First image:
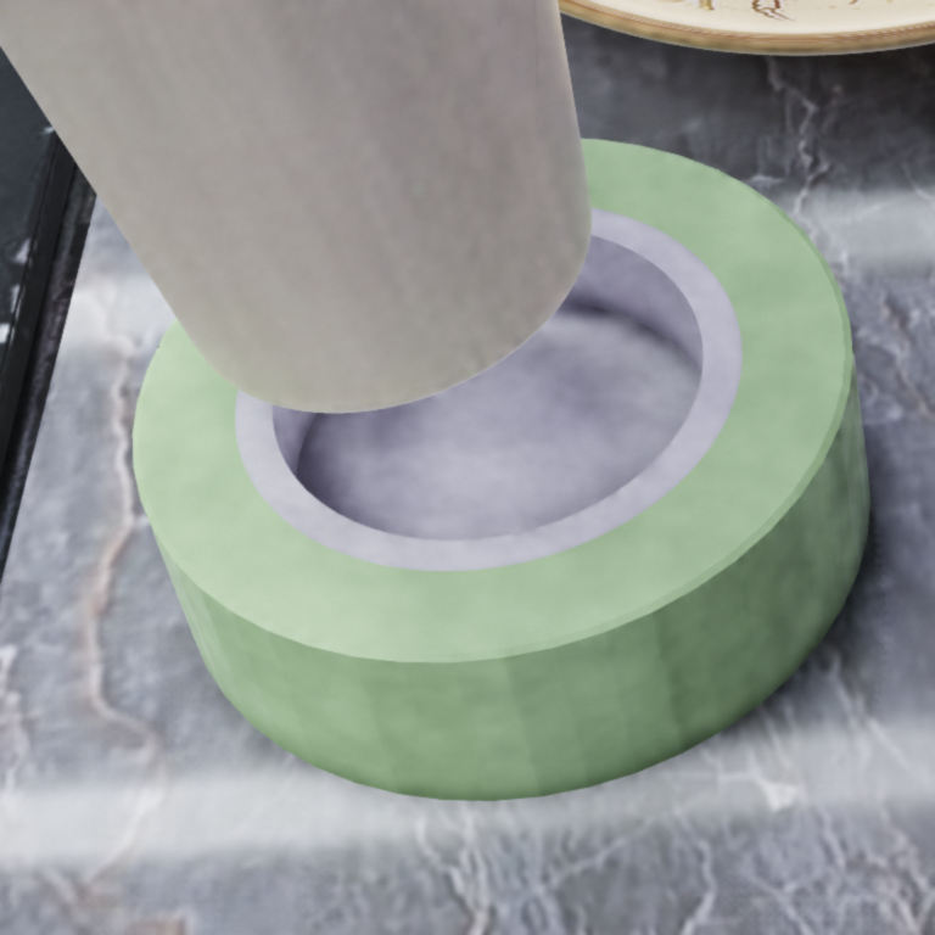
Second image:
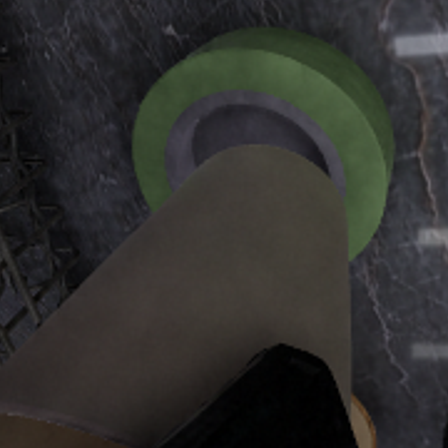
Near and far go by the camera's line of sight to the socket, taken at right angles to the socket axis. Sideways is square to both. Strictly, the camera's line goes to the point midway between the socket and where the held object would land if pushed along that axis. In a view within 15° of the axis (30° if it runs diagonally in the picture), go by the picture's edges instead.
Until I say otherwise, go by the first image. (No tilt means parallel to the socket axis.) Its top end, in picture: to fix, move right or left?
right
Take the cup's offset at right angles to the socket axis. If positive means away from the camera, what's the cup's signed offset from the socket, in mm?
+7.6 mm
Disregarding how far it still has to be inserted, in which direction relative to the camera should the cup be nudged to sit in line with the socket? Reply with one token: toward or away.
toward
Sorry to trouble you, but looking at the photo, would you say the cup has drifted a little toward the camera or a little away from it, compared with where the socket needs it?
away
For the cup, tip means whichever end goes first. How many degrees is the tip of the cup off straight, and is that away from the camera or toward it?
2°, toward the camera
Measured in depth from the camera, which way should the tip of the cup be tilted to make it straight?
Away from the camera
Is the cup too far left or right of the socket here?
left
